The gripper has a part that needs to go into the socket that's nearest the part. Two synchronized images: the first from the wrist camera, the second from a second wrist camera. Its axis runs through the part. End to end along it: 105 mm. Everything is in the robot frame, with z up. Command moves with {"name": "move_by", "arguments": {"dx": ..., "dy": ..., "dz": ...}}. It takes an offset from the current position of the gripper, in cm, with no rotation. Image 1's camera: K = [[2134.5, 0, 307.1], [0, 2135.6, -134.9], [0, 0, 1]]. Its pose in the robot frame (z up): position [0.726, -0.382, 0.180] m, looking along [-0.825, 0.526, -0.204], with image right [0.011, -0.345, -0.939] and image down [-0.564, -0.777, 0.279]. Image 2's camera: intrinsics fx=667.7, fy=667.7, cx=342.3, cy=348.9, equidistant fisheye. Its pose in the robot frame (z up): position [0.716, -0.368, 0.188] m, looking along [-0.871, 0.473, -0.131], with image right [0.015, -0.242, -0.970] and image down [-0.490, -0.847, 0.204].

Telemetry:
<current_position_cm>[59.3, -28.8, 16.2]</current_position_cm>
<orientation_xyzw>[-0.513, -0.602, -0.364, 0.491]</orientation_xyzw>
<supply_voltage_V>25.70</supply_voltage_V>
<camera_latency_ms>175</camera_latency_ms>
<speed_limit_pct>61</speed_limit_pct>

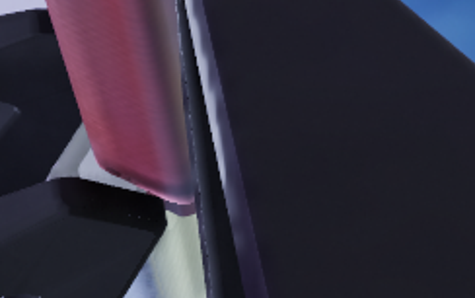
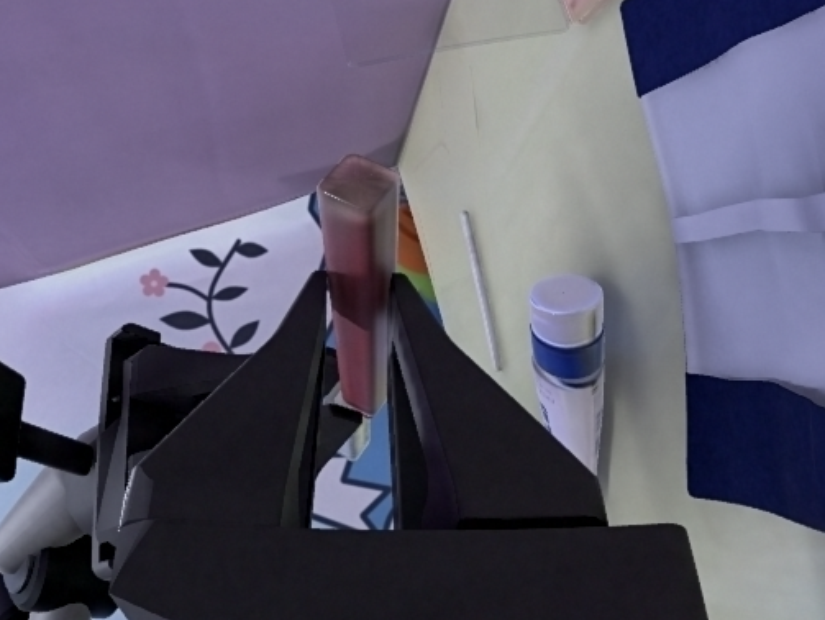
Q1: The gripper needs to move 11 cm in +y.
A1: {"name": "move_by", "arguments": {"dx": 0.0, "dy": 11.0, "dz": 0.0}}
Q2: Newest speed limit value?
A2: 61%
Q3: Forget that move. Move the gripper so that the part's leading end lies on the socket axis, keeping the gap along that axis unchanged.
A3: {"name": "move_by", "arguments": {"dx": 0.0, "dy": 0.6, "dz": 0.6}}
